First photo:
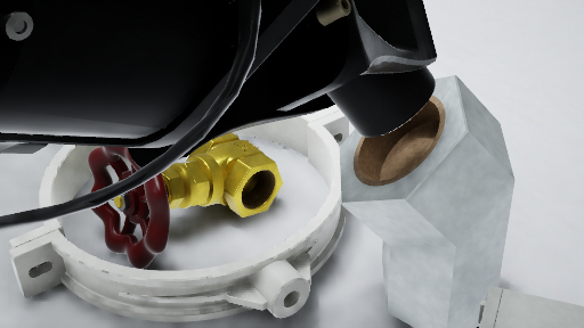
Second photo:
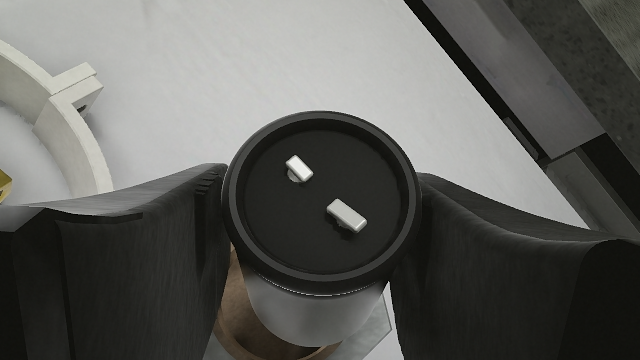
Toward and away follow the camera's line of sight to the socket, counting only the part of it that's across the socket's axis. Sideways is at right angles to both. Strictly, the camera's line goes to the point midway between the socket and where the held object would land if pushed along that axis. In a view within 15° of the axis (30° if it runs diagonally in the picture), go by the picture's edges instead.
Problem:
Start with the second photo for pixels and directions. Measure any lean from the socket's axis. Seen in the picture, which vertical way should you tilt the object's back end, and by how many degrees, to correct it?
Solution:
Down, 12°
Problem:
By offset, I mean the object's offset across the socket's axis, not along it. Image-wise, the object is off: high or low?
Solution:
High
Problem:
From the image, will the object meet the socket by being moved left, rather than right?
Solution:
Yes
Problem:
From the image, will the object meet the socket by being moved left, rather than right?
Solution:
Yes
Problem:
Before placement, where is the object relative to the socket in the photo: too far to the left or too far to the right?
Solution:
It's too far to the right.
